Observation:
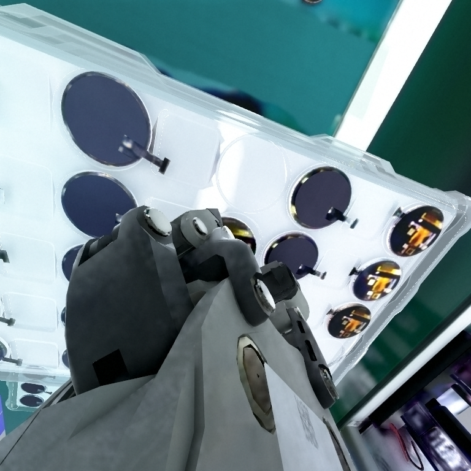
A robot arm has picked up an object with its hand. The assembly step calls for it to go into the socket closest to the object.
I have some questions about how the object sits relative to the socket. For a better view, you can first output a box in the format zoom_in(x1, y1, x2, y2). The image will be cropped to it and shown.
zoom_in(130, 130, 290, 290)
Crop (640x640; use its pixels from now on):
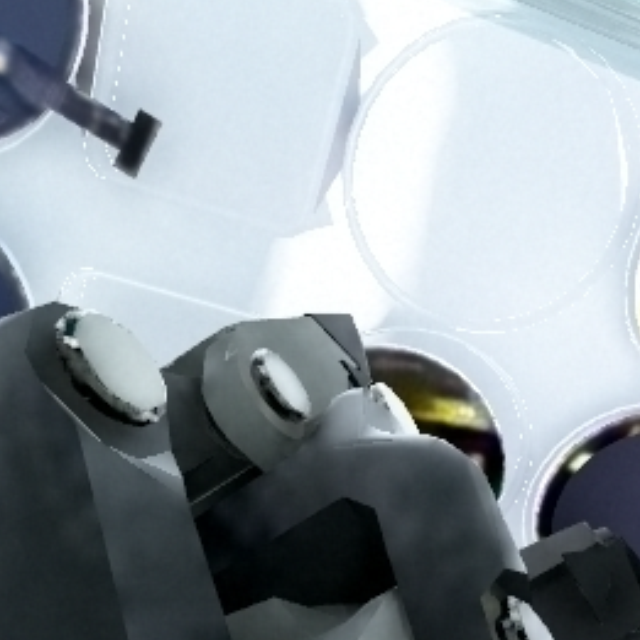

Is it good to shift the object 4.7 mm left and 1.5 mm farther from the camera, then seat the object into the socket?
Not yet. That move goes the wrong way. Tilt the object's tail end 5 degrees right, pivoting on its leading end. Move the object 4.7 mm right and 1.5 mm farther from the camera. Then slide it straight in.
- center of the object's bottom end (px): (377, 464)
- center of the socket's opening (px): (401, 455)
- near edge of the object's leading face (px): (361, 342)
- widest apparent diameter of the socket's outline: 259 px
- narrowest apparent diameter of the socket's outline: 232 px
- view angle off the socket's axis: 26 degrees
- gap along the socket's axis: 5.7 mm
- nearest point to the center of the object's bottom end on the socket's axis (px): (403, 468)
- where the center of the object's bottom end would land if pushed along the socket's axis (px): (376, 451)
